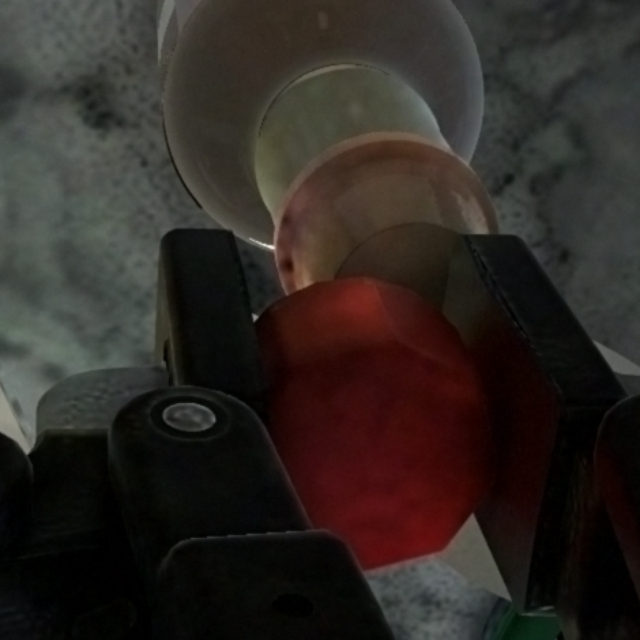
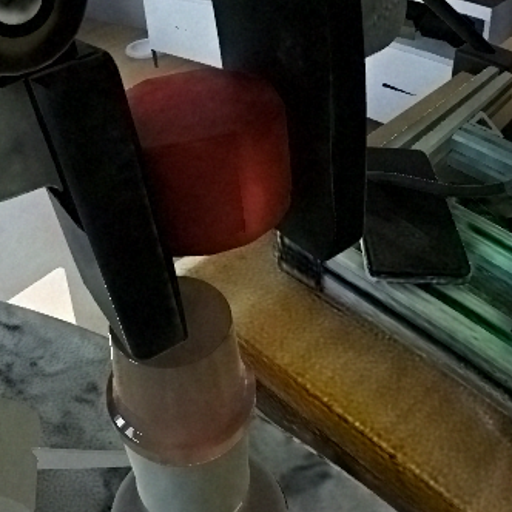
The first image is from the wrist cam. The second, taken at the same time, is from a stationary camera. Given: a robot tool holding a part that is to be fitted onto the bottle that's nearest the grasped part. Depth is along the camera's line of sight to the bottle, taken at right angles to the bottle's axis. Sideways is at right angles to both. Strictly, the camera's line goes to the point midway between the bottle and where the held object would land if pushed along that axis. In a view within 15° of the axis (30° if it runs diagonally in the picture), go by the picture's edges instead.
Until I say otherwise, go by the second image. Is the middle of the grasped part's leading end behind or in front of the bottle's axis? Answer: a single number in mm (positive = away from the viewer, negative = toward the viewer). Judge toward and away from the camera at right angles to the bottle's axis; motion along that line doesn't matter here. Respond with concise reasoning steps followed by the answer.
The second image: leading end at [201, 199], bottle at [169, 317]
The first image: leading end at [343, 389], bottle at [413, 303]
Let g be the gap along the axis, d the offset away from the second image's camera, and s the offset to the right in the second image
s ≈ 6.3 mm
In the second image it looks 15.2 mm out along the axis: 0.67 g + 0.75 d - 0.05 s = 15.2
In the first image it looks -9.6 mm across the axis (right is positive): -0.81 d - 0.58 s = -9.6
Solving: g = 14.9 mm, d = 7.3 mm
Final answer: +7.3
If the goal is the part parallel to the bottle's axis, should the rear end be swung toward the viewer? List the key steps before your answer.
If it were straight, the part would be seen about 54° from end-on
It's seen about 57° from end-on
Its rear end leans 57 - 54 = 3° away from the viewer, so its leading end points toward the viewer
Final answer: Yes
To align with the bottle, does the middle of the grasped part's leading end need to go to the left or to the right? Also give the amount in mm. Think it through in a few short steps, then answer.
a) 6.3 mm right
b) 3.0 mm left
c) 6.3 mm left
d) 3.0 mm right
Leading end at [201, 199], bottle at [169, 317]
Gap along the axis ≈ 15.0 mm
Pushed straight on, it lands at [207, 278]
Its miss has a component of 41.7 px to the right
Scale that way ≈ 6.66 px/mm
Offset = 41.7 / 6.66 = 6.3 mm
Final answer: c
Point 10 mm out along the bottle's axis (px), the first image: [428, 338]
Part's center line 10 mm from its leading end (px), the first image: [360, 440]
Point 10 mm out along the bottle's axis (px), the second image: [162, 268]
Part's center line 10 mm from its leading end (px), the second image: [189, 134]
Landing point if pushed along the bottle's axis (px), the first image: [327, 333]
